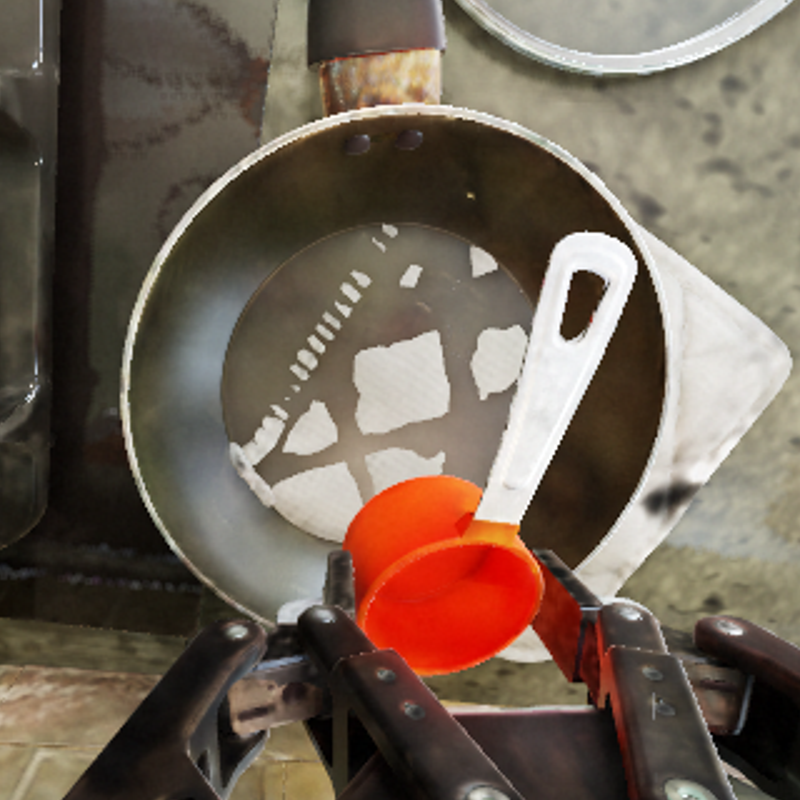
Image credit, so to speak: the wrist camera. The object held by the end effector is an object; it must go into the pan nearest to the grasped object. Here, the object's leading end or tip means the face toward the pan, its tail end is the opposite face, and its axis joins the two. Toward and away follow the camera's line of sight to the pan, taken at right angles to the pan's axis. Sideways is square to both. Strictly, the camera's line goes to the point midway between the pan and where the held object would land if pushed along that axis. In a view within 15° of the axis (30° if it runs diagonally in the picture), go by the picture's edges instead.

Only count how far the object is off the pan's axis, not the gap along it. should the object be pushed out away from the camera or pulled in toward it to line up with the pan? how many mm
pulled in toward the camera, 23.4 mm

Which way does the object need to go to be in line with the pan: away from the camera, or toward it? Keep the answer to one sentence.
It needs to go toward the camera.

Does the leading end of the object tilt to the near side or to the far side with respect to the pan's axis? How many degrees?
Near side, 12°

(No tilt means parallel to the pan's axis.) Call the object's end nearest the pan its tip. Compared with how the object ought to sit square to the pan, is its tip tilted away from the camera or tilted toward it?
Toward it

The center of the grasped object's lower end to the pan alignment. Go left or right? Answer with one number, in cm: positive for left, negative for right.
-1.40

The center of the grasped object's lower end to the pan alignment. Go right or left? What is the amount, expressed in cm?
Right, 1.40 cm
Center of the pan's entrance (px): (405, 427)
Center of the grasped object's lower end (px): (419, 539)
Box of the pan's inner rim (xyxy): [128, 113, 665, 644]
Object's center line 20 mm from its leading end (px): (438, 582)
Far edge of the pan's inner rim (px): (504, 617)
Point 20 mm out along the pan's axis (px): (416, 443)
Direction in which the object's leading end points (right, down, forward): [-0.17, -0.54, 0.82]
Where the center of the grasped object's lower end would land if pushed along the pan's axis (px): (399, 495)
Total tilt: 12°
